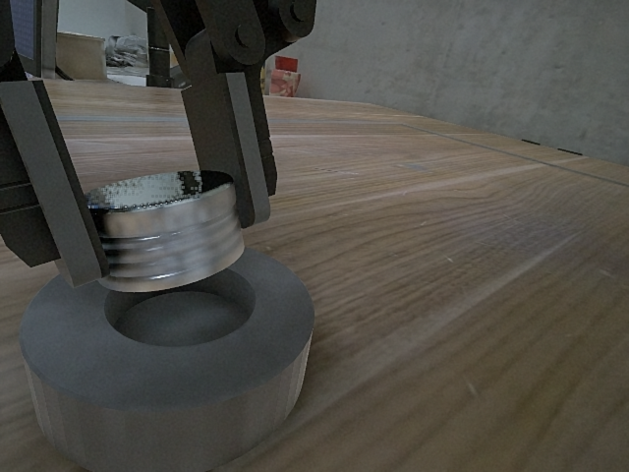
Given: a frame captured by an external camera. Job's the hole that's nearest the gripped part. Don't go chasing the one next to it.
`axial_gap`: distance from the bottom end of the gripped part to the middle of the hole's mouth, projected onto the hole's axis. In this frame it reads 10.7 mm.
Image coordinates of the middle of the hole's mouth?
[184, 297]
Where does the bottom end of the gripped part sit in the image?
[174, 256]
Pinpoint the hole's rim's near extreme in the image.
[185, 346]
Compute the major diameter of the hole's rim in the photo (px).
152 px
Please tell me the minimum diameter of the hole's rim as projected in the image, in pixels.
85 px
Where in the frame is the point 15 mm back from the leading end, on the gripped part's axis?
[160, 199]
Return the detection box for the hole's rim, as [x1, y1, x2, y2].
[104, 261, 255, 346]
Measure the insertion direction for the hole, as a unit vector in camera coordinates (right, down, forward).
[-0.15, 0.89, 0.42]
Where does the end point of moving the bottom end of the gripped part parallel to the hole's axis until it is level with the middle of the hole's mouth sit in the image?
[174, 291]
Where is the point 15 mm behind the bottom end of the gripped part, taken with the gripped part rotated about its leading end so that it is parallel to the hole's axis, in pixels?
[174, 201]
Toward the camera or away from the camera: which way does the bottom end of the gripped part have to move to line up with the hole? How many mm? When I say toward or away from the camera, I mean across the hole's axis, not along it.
toward, 2.6 mm
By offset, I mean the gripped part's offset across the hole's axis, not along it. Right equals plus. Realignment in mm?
2.5 mm
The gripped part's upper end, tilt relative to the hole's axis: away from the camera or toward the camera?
away
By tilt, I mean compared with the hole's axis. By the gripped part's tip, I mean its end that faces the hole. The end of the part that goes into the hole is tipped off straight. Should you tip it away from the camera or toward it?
away
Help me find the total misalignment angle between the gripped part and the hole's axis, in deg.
14.1°
